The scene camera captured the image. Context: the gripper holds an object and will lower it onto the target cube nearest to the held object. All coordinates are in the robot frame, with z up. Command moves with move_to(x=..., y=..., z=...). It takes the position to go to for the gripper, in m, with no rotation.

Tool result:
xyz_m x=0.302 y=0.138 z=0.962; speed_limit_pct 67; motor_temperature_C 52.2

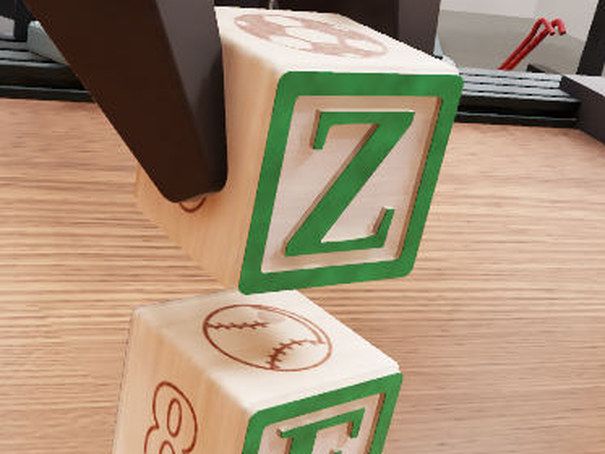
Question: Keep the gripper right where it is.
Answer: move_to(x=0.302, y=0.138, z=0.962)
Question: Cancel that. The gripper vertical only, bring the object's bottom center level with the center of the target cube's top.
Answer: move_to(x=0.302, y=0.138, z=0.948)
